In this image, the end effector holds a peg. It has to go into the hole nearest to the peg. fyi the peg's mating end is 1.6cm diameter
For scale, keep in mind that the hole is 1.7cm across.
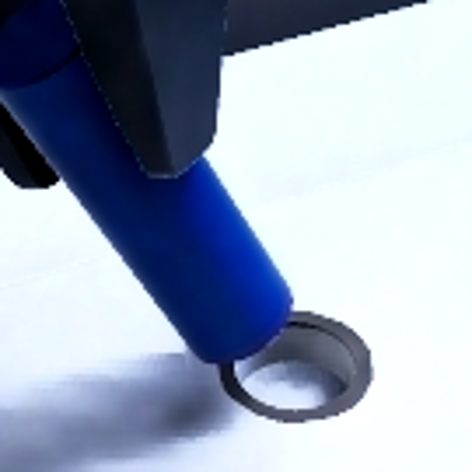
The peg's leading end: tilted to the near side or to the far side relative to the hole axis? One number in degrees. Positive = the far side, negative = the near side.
+0.9
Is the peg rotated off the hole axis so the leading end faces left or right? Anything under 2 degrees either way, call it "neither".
right
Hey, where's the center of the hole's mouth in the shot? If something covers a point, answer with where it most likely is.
(295, 364)
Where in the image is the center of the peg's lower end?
(241, 320)
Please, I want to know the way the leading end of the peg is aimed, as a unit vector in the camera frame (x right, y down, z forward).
[0.41, 0.52, 0.75]
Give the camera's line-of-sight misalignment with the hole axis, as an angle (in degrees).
44.4
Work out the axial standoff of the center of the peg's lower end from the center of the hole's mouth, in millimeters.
9
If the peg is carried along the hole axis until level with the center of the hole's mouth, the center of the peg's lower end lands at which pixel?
(242, 369)
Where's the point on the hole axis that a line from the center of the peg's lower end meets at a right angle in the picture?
(295, 316)
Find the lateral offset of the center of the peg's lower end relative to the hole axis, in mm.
7
